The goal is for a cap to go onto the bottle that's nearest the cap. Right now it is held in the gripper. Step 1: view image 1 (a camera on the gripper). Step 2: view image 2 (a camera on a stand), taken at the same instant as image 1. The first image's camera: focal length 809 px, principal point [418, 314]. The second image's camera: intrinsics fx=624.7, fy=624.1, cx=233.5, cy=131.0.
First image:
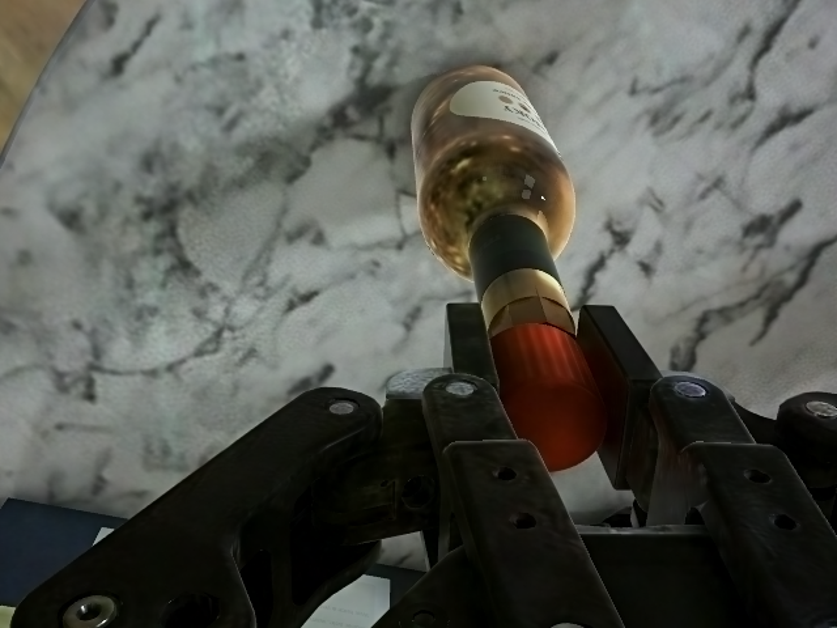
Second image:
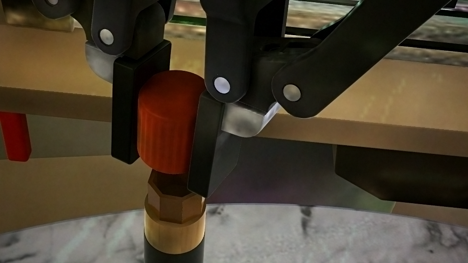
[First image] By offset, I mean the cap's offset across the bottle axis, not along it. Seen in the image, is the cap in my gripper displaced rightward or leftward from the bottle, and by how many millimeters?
Leftward, 2.5 mm
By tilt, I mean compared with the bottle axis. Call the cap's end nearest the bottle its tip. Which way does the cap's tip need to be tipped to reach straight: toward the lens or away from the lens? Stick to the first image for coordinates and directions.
Away from the lens, by 2.6°.
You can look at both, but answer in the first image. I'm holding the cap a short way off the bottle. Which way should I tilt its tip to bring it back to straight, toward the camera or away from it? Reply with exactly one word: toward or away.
away
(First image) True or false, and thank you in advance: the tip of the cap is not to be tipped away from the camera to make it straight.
False
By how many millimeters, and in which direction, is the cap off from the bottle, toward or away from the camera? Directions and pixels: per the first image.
4.6 mm toward the camera
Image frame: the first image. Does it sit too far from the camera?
No.
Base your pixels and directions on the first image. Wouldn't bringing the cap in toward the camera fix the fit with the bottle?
No
